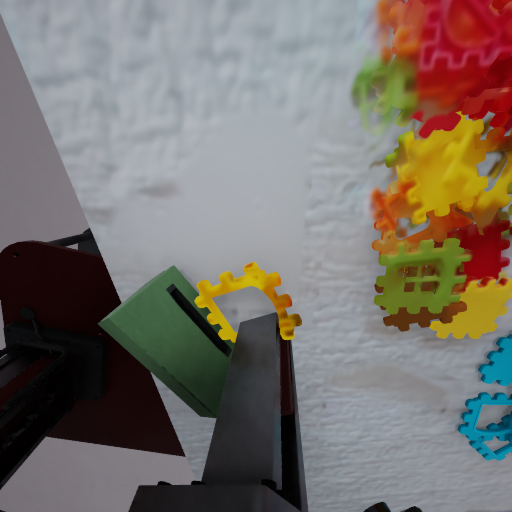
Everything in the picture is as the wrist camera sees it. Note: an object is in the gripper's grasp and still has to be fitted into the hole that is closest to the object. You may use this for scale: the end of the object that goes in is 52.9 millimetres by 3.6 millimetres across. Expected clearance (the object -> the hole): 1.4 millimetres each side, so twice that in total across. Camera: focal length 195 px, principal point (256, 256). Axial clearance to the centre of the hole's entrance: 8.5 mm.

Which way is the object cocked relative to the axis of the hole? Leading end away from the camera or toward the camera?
Toward
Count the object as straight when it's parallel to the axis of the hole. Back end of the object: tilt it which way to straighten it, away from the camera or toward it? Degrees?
Toward the camera, 12°
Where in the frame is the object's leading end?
(209, 319)
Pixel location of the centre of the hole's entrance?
(201, 322)
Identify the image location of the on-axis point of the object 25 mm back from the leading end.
(243, 311)
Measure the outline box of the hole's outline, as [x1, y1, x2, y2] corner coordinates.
[170, 288, 228, 353]
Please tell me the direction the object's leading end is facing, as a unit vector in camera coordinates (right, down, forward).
[-0.88, 0.32, 0.36]
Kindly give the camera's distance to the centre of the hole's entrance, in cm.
13.8 cm
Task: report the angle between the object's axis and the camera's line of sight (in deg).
51
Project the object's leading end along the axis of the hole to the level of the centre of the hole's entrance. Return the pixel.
(200, 322)
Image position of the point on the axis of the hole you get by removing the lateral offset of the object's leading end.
(209, 320)
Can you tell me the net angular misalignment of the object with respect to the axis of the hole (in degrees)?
12
